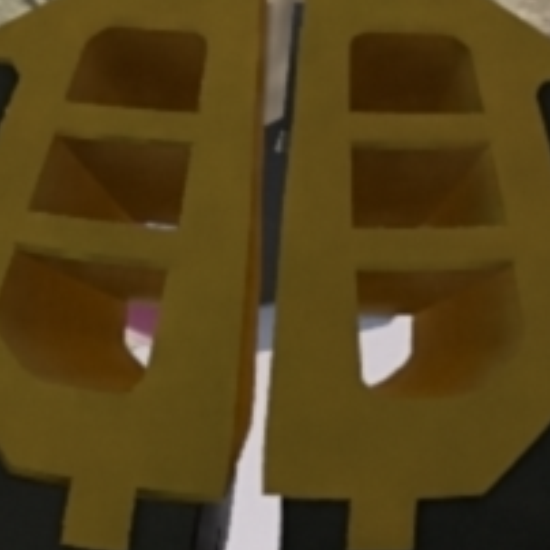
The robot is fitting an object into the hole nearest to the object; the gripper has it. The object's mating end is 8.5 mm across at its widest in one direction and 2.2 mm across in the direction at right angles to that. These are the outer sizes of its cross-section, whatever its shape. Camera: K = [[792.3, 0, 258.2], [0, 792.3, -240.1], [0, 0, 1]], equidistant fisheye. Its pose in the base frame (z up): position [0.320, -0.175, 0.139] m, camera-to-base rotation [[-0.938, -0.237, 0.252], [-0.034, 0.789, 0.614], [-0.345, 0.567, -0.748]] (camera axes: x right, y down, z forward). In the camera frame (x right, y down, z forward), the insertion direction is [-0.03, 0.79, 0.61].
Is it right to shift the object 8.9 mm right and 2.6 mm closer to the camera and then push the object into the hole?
Not yet. Swing the object's tail end 5 degrees closer to the camera, pivoting on its leading end. Turn it 22 degrees clockwise, as seen from its tail end. Then make that move, and push it straight in.
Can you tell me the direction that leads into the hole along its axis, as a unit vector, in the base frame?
[0.00, 1.00, 0.00]
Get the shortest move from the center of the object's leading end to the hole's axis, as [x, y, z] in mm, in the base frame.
[-9.2, 0.0, 0.7]
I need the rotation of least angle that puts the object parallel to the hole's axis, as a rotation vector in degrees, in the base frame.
[-5, 0, -2]
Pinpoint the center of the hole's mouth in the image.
[310, 148]
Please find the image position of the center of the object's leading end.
[256, 121]
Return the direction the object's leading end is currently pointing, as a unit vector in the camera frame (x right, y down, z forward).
[-0.02, 0.84, 0.54]
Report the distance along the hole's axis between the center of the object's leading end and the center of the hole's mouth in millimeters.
2.1 mm
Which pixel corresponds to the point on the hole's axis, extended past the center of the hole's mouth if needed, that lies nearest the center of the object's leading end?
[311, 143]
